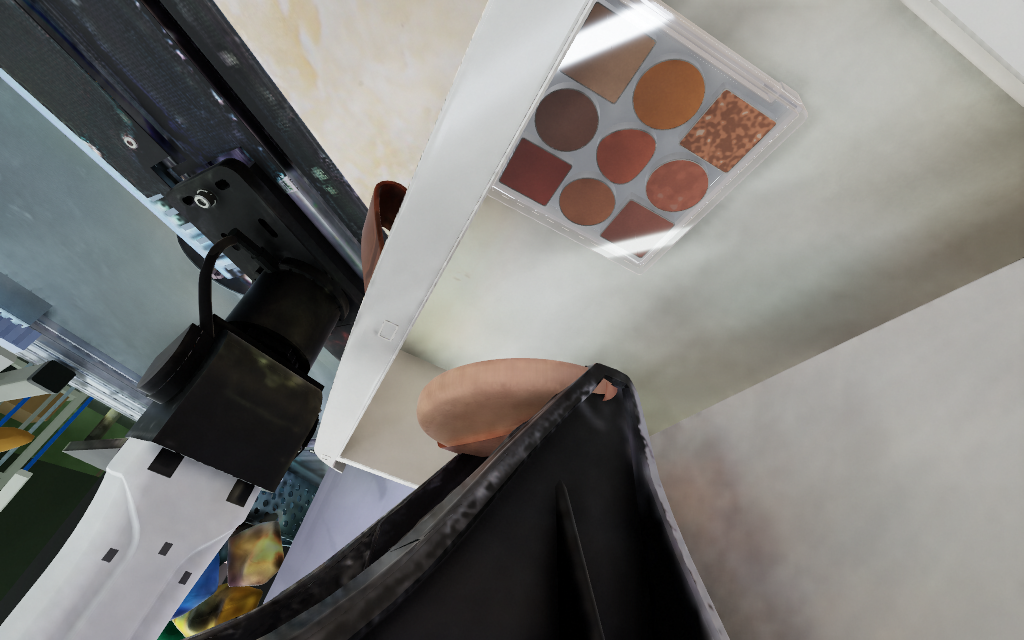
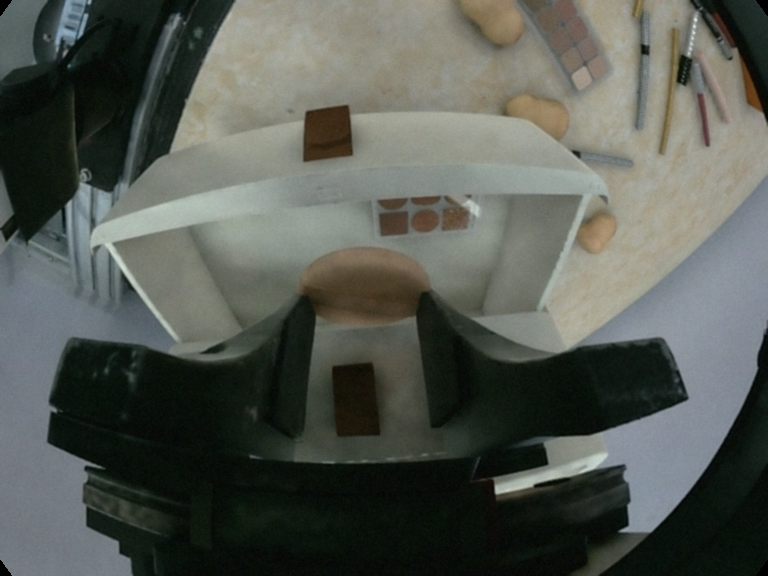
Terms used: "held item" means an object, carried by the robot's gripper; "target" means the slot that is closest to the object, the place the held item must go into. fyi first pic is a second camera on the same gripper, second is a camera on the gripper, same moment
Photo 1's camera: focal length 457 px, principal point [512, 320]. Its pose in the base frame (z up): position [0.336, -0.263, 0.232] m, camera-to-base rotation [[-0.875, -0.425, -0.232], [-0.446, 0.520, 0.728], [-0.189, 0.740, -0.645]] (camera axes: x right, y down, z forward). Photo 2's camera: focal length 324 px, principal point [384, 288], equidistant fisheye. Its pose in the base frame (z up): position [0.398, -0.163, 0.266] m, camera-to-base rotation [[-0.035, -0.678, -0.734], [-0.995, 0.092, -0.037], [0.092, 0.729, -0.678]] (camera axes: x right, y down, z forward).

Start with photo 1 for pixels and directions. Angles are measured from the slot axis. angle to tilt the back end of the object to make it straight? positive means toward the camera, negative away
+7.8°
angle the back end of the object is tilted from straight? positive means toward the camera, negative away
-7.8°
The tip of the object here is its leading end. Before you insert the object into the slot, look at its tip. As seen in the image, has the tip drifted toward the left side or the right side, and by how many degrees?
The left side, 10.0 degrees
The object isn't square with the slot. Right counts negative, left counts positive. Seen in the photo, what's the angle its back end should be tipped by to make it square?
10.0°
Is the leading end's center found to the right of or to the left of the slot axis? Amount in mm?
1.5 mm left
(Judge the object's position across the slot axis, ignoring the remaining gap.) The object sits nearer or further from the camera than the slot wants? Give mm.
Nearer, 11.7 mm.
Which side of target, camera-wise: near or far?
Near.
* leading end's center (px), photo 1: [525, 401]
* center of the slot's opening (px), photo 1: [532, 392]
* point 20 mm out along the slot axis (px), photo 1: [520, 452]
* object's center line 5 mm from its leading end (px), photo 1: [524, 418]
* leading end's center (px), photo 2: [365, 283]
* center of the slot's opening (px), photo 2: [343, 278]
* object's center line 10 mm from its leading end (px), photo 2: [365, 303]
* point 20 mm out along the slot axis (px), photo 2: [344, 310]
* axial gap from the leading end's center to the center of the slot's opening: 10.6 mm
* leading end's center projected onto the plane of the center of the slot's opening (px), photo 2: [364, 267]
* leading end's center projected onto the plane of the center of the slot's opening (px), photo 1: [531, 371]
